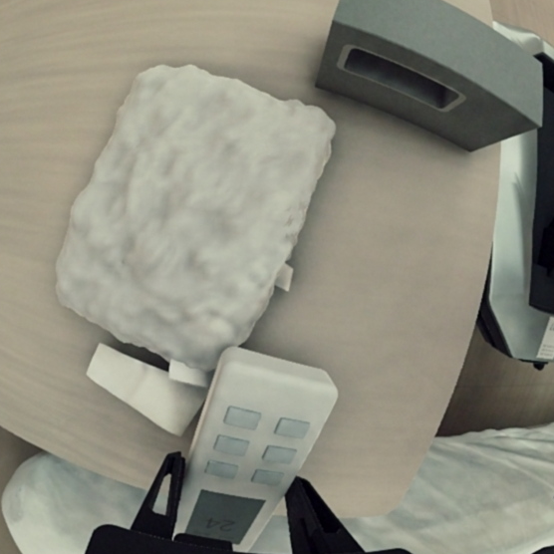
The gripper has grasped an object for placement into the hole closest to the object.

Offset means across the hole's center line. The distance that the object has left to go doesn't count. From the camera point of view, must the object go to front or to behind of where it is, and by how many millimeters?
To behind, 7 mm
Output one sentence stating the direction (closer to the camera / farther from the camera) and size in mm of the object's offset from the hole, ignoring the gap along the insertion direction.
The object is 7 mm closer to the camera.
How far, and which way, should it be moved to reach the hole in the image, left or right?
12 mm right
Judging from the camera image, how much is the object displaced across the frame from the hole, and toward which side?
12 mm toward the left
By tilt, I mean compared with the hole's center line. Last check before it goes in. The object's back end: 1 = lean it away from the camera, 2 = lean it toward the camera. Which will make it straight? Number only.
1
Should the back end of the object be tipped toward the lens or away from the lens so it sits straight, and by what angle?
Away from the lens, 2°
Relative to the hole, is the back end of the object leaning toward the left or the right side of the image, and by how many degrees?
Toward the left side, 2 degrees
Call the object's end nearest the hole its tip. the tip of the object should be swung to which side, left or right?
left
